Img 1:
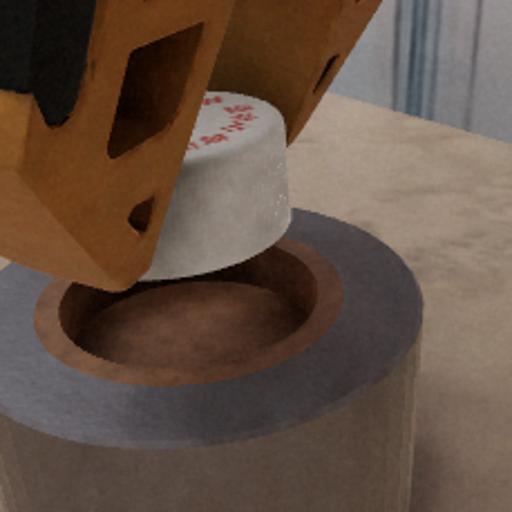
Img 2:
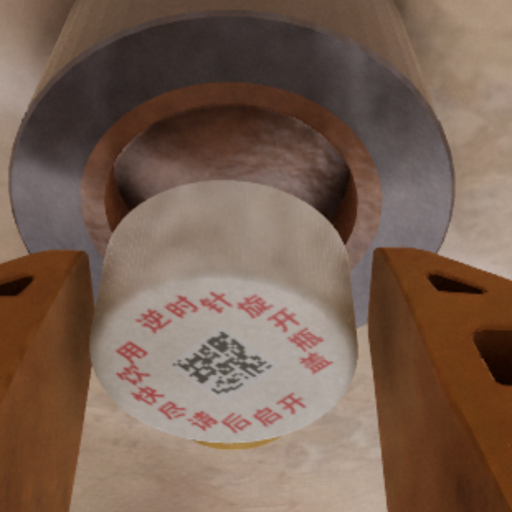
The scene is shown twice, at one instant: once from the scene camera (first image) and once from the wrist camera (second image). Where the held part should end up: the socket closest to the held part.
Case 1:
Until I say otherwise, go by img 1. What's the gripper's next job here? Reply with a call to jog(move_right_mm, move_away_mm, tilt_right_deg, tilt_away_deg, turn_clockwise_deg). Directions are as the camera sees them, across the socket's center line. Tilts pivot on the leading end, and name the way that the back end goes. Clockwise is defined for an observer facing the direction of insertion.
jog(1.1, -1.1, 1, -1, 0)
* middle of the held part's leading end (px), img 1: [170, 224]
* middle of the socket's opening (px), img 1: [187, 293]
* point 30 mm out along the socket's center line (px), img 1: [162, 62]
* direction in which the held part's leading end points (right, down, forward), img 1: [0.11, 0.85, 0.51]
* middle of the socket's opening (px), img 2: [230, 208]
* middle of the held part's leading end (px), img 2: [226, 272]
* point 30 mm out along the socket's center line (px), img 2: [224, 418]
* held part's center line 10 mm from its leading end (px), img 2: [223, 342]
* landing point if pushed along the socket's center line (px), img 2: [228, 217]
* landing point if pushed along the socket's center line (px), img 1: [178, 290]
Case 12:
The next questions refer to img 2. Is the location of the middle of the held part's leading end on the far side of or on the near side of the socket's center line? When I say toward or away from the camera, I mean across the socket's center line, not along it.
far side
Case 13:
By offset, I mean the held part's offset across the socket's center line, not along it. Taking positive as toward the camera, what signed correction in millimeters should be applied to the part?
+2 mm
